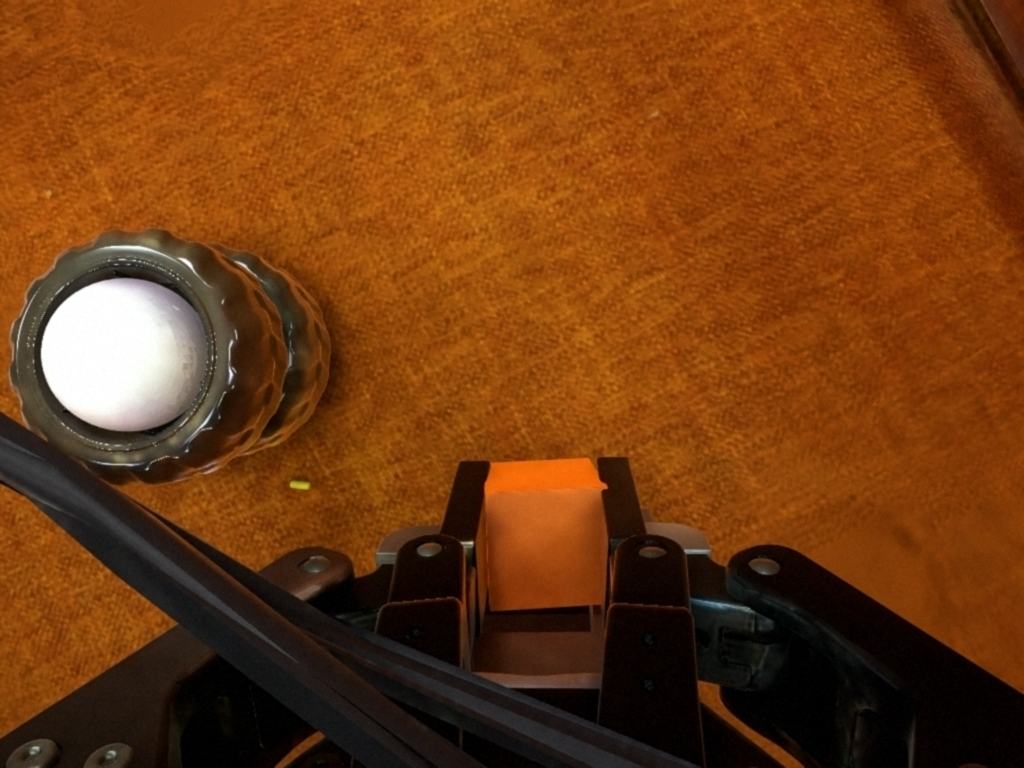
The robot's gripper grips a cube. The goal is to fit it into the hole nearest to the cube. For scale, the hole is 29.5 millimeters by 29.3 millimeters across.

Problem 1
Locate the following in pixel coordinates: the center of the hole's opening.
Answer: [525, 593]
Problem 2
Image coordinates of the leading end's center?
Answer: [544, 584]
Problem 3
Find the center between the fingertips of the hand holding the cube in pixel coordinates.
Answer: [548, 499]
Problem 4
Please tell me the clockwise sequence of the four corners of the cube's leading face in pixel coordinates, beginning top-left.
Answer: [486, 566], [591, 560], [610, 604], [490, 612]
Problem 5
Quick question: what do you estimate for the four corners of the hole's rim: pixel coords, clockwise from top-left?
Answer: [467, 560], [588, 558], [594, 631], [452, 633]
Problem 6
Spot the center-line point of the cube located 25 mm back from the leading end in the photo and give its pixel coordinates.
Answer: [540, 475]
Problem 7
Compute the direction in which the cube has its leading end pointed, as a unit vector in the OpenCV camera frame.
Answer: [0.04, 0.99, 0.14]
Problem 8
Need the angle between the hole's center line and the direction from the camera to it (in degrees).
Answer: 58°
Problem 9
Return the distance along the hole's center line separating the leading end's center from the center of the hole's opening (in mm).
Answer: 2.1 mm
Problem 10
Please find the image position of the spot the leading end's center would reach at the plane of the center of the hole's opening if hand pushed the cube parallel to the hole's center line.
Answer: [544, 593]
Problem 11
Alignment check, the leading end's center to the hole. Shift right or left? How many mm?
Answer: left, 4.3 mm
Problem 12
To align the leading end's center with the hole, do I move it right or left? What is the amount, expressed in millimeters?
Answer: left, 4.3 mm
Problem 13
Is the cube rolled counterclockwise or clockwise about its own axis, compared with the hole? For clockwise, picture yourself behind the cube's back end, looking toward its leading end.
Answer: counterclockwise
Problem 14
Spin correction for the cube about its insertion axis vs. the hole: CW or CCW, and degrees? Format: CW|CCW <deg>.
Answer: CW 7
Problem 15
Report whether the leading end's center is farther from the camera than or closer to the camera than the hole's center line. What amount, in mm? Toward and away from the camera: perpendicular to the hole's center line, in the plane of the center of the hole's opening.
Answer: closer, 0.3 mm
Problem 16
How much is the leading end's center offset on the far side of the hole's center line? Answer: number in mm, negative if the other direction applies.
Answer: -0.3
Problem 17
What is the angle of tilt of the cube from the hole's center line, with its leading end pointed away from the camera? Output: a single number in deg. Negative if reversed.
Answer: -9
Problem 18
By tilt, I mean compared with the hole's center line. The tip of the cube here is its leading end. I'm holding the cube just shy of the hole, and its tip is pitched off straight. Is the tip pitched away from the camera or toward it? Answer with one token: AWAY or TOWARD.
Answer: TOWARD
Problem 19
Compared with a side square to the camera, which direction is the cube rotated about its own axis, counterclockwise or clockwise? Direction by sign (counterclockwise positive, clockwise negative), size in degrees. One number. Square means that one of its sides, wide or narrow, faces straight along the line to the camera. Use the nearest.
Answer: 5
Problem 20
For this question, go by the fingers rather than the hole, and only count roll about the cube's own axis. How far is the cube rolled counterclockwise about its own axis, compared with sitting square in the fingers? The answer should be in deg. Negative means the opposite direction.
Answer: 7
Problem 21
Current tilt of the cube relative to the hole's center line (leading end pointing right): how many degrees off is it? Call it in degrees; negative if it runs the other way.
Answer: -1
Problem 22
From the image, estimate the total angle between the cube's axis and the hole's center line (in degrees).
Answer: 9°
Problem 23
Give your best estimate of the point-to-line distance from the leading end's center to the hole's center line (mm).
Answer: 4.3 mm
